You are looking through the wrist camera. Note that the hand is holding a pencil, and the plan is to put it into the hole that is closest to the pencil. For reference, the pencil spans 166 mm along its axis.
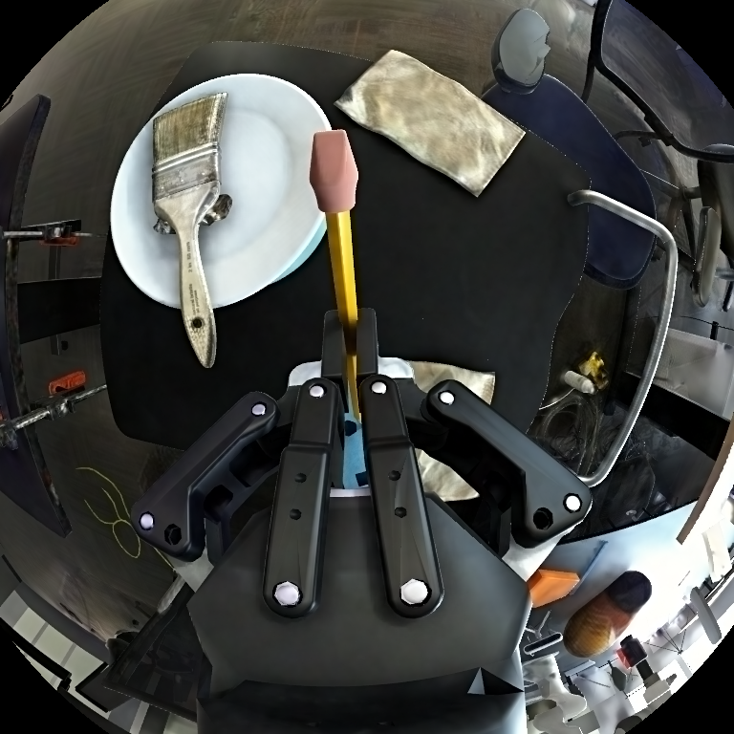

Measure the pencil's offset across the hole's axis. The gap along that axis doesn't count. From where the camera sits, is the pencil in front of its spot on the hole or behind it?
behind
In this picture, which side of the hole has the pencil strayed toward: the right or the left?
It has strayed toward the right.
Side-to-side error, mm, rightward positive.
8.5 mm
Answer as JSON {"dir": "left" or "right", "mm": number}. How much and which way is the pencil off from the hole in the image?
{"dir": "right", "mm": 8.5}
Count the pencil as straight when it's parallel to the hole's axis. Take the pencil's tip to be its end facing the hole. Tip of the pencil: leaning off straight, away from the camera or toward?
Away
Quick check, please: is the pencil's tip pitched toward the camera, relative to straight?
No
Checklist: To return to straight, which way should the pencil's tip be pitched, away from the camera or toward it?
The tip should be pitched 6.0° toward the camera.
